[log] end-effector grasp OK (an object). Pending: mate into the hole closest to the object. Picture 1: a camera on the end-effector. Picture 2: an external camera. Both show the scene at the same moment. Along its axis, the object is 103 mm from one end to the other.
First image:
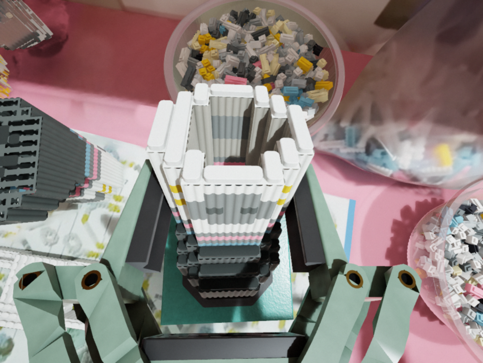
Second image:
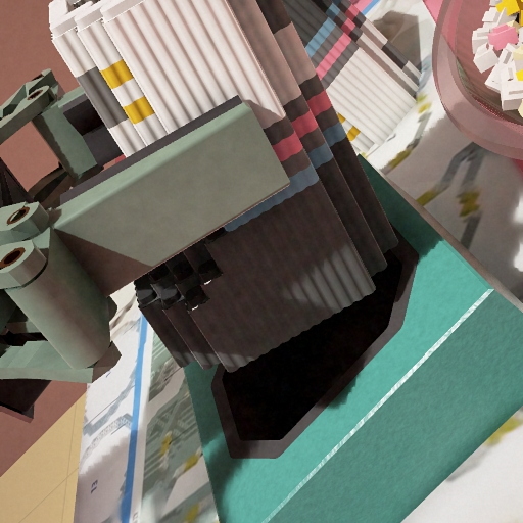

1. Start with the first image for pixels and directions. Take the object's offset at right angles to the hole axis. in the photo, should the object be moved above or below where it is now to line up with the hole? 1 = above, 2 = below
2

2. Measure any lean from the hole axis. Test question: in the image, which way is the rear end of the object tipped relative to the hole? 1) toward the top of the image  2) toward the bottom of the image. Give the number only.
1

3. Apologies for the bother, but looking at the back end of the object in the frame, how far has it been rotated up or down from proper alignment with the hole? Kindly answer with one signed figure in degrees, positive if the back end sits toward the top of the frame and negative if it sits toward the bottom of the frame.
+22°

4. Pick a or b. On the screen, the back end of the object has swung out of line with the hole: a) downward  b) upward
b
